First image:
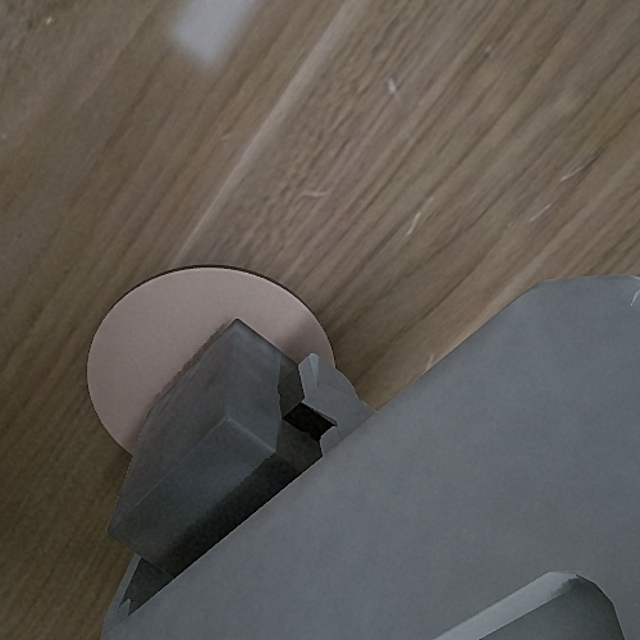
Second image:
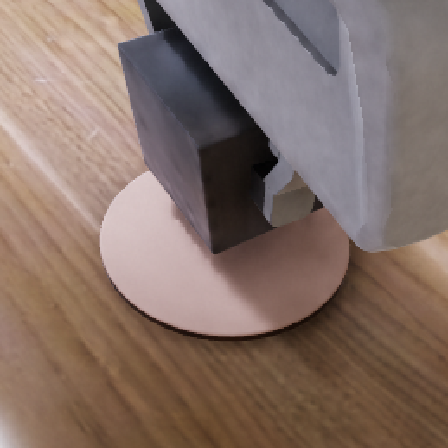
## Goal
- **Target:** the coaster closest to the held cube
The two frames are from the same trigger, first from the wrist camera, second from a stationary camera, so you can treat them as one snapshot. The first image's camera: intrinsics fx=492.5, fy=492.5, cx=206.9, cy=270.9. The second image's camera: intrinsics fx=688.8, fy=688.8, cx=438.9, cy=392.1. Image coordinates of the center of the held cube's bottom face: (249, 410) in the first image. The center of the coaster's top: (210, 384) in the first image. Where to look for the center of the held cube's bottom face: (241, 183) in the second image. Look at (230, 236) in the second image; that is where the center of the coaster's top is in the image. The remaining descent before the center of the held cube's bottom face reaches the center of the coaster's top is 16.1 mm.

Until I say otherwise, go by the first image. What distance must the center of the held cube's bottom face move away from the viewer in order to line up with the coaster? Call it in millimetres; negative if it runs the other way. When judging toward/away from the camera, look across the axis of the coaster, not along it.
0.2

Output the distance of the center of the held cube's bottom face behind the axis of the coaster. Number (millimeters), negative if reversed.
-0.2

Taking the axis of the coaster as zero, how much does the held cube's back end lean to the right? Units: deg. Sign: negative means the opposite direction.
-4

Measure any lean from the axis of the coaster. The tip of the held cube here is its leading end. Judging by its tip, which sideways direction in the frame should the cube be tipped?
Left
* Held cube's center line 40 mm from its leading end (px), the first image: (246, 496)
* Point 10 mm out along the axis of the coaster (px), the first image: (209, 400)
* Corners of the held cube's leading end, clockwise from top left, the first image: (236, 315), (358, 408), (260, 491), (146, 411)
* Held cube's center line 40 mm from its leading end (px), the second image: (235, 102)
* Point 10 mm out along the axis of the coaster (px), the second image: (229, 219)
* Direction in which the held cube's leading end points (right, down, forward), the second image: [-0.20, 0.45, 0.87]
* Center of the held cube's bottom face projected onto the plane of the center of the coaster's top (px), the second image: (242, 212)
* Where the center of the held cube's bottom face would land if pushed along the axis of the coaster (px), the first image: (247, 384)

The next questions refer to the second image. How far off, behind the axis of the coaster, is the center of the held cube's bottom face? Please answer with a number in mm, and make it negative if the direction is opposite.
13.7

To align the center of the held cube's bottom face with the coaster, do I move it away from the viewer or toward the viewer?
Toward
